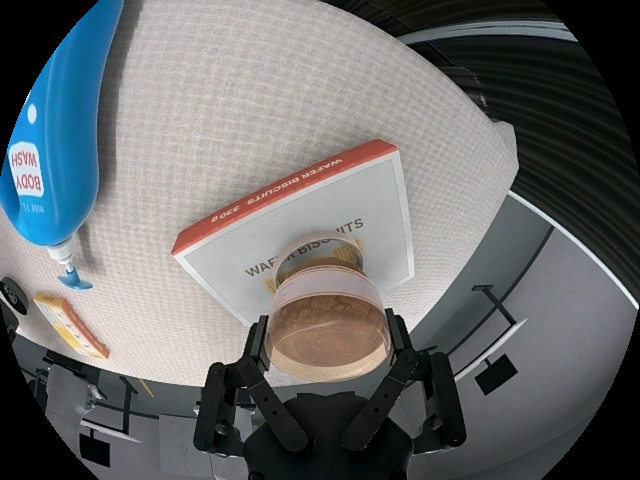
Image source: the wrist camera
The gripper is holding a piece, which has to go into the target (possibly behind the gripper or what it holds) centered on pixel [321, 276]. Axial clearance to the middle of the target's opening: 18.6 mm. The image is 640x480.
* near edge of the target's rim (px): (308, 243)
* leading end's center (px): (326, 294)

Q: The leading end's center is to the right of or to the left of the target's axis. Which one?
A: left

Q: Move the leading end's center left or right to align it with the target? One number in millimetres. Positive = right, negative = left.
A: 1.5
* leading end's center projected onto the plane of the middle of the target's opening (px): (320, 279)

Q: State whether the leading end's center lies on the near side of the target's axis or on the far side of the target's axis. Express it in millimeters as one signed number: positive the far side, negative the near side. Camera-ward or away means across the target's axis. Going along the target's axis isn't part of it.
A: 3.7

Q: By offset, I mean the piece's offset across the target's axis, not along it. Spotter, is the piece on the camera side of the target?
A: No

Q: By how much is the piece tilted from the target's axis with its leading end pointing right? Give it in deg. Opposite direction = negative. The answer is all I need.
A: 13

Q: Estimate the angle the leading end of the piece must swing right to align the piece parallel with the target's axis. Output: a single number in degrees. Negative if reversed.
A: -13
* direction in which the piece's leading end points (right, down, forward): [0.01, -0.48, 0.88]
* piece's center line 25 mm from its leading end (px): (327, 316)

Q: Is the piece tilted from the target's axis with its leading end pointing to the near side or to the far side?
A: far side
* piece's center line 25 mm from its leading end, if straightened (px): (335, 318)
